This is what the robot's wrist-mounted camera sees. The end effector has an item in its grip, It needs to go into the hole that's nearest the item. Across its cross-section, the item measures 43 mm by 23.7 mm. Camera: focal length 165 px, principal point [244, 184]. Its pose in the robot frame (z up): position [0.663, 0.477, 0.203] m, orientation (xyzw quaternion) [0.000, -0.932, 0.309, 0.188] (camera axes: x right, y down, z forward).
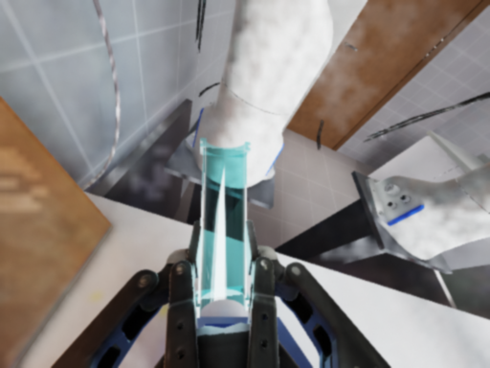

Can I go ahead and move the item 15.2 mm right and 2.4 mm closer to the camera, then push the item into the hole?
Not yet. Tilt the item's rear end 11° right, pivoting on its leading end. Turn it 4° counterclockwise, as seen from its rear end. Then make that move, and guide it straight in.

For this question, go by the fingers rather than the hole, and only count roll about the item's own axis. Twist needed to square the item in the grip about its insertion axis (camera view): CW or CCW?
CW

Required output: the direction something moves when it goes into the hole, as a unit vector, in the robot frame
[0.11, 0.83, -0.54]

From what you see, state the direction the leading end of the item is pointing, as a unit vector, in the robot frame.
[-0.07, 0.87, -0.48]

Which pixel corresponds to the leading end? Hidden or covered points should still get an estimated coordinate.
[221, 304]

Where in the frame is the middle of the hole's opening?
[234, 336]

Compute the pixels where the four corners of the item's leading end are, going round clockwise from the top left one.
[195, 300], [244, 294], [250, 310], [193, 318]

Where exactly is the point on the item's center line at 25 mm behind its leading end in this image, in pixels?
[222, 272]

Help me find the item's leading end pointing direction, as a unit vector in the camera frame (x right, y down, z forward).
[0.00, 0.99, -0.13]

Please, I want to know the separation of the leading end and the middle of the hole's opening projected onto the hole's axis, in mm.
18.9

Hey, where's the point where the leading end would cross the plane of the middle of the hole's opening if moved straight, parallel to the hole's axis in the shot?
[216, 329]

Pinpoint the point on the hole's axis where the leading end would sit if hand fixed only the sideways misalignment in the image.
[239, 311]
